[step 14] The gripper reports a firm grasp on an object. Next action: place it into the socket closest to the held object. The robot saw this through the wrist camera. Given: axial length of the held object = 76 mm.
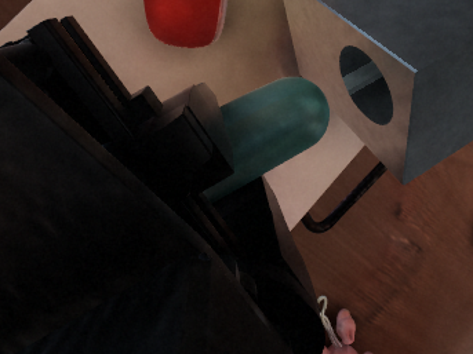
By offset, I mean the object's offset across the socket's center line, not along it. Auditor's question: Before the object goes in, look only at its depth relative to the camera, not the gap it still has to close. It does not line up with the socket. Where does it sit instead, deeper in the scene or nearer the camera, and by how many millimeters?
Deeper in the scene, 1.9 mm
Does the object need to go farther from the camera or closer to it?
Closer to the camera, by 1.9 mm.
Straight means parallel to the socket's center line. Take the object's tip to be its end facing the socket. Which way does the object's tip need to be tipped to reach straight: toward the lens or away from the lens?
Away from the lens, by 13°.
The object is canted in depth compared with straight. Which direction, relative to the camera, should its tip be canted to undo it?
Away from the camera
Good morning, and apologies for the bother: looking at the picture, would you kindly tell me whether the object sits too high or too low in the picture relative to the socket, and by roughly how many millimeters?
Too high, by 3.3 mm
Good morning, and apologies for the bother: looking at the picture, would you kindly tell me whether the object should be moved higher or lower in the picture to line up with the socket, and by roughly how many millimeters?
Lower, by 3.3 mm
